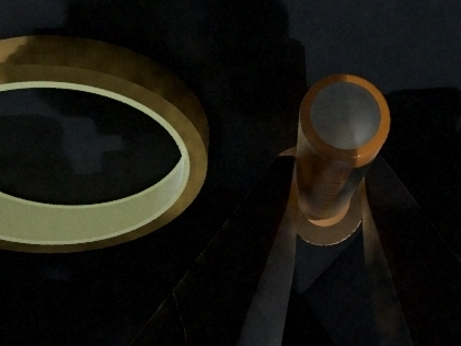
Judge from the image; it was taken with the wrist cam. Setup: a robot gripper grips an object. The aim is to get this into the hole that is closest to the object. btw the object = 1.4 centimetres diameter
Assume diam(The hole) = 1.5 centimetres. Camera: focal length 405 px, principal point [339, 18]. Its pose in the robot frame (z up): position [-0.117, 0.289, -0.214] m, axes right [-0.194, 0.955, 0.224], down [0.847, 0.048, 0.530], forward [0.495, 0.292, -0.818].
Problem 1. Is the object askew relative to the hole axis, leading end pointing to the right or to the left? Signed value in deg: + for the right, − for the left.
+2
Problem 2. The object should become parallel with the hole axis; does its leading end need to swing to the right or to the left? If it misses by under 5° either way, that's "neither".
neither
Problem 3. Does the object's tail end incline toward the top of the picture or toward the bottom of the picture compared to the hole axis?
Up
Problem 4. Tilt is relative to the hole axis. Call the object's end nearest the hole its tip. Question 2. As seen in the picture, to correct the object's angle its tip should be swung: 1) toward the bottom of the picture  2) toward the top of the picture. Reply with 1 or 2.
2
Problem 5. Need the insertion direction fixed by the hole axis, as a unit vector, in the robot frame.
[0.81, 0.15, -0.56]
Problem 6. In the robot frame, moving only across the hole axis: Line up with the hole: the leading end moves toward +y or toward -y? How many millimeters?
2.6 mm +y
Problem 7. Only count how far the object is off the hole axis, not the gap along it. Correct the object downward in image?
Yes
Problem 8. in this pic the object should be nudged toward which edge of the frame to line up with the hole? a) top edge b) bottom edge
b
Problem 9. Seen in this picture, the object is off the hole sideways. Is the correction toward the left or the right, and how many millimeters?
Toward the right, 2.8 mm
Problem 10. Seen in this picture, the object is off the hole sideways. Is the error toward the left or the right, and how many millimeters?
Toward the left, 2.8 mm
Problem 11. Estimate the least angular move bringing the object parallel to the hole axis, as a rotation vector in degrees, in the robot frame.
[-2, 12, 0]
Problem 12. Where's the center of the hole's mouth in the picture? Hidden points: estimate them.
[325, 197]
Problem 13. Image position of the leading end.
[321, 190]
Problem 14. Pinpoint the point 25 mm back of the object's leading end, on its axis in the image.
[330, 161]
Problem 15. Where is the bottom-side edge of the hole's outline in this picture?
[324, 226]
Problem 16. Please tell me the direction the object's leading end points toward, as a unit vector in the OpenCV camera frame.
[-0.11, 0.58, 0.81]
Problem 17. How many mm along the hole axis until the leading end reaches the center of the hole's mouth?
Can't tell exactly from nearly end-on: roughly 13 to 27 mm. A look from the side would help.
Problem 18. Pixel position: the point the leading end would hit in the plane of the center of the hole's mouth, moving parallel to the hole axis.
[315, 191]
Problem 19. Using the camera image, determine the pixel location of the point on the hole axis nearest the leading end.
[332, 197]
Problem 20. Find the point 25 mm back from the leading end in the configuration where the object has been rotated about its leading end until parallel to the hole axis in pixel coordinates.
[334, 188]
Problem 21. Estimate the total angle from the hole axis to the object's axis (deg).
12
